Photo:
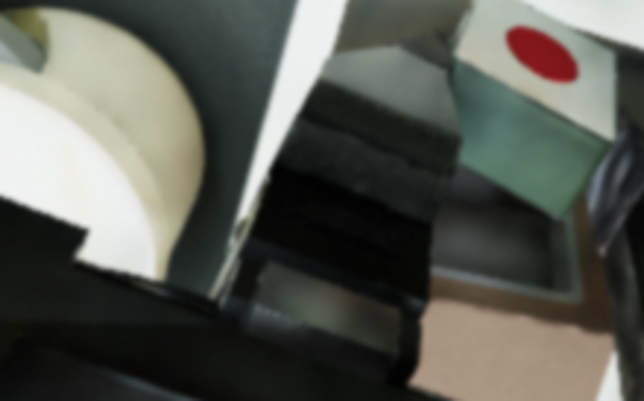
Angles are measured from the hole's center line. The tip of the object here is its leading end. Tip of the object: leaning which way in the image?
Left
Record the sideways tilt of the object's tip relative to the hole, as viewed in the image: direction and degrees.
Left, 12.9°
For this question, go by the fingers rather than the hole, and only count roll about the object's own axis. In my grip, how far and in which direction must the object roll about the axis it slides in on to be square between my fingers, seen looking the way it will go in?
8.9° counterclockwise
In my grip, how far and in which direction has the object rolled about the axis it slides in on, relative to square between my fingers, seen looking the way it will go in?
8.9° clockwise
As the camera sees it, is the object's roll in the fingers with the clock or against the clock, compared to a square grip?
with the clock
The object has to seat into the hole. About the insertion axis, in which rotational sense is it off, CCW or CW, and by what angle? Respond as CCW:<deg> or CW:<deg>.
CW:8.6
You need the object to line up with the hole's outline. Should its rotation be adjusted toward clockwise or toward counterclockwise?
It should be adjusted toward counterclockwise.
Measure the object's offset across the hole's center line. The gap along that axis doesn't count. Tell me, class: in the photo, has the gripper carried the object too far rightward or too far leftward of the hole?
It has carried it too far leftward.
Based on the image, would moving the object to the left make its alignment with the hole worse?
Yes
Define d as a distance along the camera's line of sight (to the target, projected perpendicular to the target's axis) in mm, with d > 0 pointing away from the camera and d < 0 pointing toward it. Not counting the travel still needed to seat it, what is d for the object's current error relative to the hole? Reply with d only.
-9
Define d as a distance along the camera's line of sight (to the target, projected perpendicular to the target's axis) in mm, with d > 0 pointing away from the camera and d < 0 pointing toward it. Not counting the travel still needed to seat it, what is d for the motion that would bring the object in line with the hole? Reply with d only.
9
